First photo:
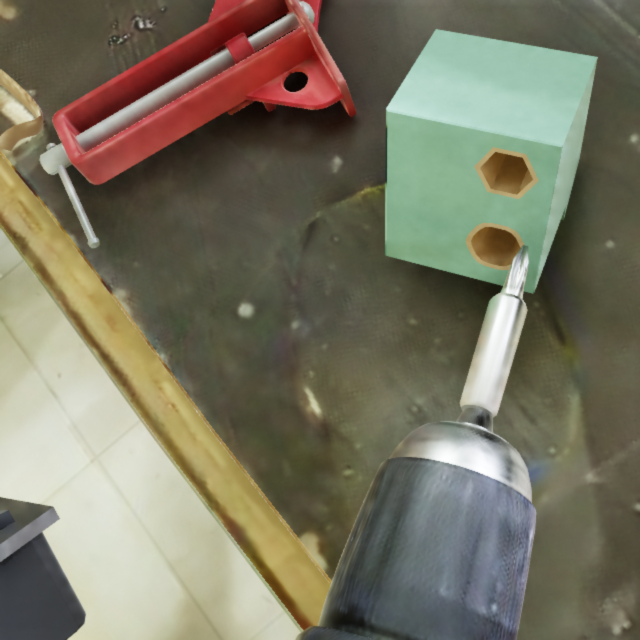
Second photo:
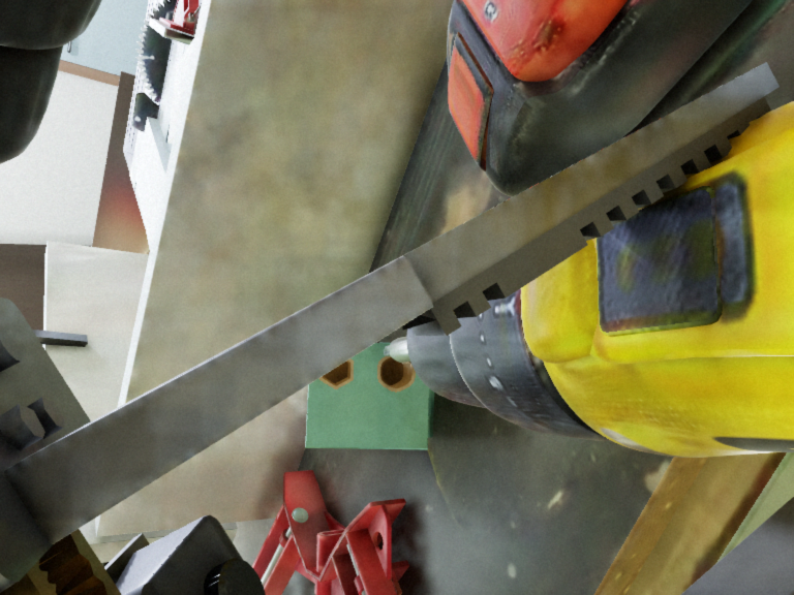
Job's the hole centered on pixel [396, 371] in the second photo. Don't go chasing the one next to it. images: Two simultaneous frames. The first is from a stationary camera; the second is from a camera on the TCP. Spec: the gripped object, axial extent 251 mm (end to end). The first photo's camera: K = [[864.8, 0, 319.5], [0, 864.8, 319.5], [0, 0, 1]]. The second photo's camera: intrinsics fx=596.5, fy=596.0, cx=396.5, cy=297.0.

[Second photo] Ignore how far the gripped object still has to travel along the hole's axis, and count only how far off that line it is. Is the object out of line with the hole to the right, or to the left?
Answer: left

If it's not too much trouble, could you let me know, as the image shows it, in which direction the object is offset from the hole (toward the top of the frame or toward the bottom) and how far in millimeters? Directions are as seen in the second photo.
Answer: Toward the top of the frame, 8 mm

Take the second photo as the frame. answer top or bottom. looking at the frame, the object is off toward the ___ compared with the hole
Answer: top

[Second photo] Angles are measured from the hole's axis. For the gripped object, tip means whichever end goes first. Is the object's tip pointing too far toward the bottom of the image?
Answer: Yes

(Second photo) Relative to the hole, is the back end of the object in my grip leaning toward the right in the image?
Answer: Yes

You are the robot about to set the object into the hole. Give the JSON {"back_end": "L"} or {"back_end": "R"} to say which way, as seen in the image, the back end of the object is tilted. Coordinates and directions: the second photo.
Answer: {"back_end": "R"}

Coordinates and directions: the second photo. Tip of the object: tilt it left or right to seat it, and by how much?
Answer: Right by 13°
